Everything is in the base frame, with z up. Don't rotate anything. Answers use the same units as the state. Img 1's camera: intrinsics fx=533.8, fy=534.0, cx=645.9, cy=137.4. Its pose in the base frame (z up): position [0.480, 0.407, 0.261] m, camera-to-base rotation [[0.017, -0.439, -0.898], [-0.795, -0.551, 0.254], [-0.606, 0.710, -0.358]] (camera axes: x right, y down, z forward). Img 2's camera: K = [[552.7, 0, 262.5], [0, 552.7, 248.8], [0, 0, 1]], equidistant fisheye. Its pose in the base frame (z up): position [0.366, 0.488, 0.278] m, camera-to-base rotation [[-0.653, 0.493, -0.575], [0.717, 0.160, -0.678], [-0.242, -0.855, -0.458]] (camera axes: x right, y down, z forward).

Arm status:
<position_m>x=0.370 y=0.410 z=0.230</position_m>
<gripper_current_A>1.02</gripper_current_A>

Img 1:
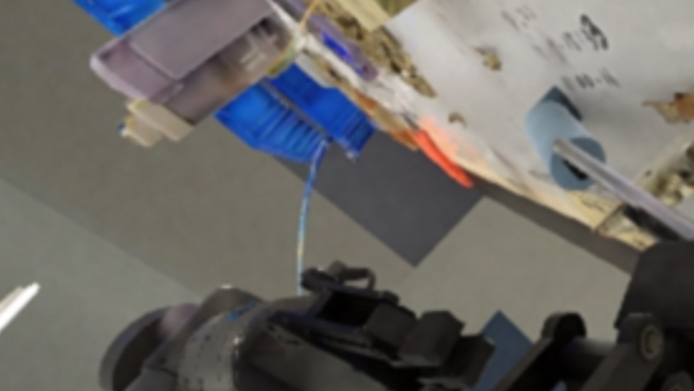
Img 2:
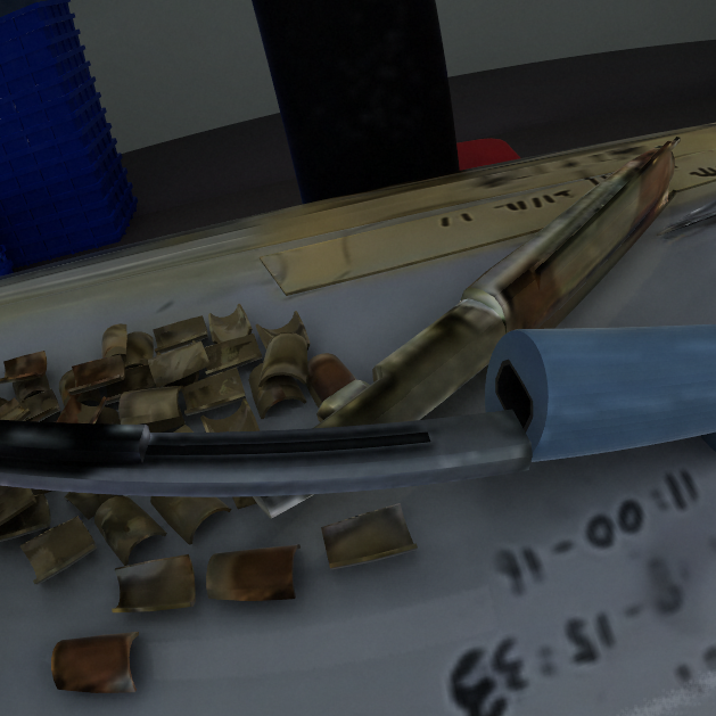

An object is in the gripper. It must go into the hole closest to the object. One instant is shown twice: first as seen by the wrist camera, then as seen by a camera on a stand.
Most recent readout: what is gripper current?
1.02 A
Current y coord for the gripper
0.410 m
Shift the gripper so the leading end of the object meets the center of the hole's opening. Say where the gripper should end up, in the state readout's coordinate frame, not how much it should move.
x=0.362 y=0.406 z=0.229
